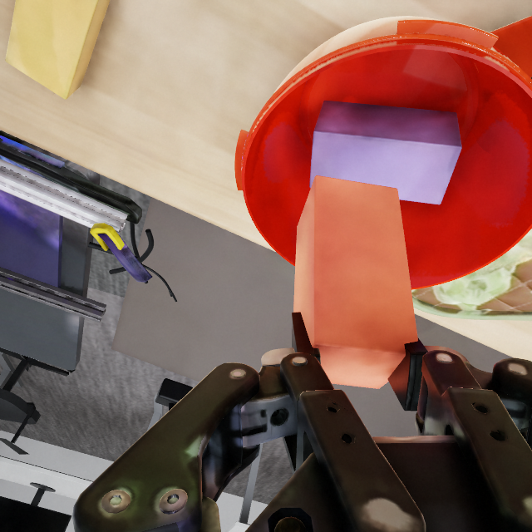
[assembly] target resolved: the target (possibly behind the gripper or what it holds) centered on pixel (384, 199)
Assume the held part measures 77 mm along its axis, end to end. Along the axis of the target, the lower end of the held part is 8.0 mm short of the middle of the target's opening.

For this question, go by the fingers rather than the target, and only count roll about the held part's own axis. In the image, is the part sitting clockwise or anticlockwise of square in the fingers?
clockwise
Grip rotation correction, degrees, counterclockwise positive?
+9°
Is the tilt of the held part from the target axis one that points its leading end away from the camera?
No
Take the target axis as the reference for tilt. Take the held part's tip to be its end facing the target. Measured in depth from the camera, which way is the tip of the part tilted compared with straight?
Toward the camera
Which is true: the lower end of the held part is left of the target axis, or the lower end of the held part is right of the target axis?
Left
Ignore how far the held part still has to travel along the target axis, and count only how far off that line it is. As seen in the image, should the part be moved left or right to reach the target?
Right
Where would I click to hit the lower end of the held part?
[343, 208]
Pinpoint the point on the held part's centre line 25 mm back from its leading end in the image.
[346, 252]
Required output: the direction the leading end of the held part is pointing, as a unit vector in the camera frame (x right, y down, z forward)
[0.07, -0.83, 0.55]
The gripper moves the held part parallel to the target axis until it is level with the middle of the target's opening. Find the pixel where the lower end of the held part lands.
[345, 197]
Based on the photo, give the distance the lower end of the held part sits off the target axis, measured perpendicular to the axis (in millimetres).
18.1
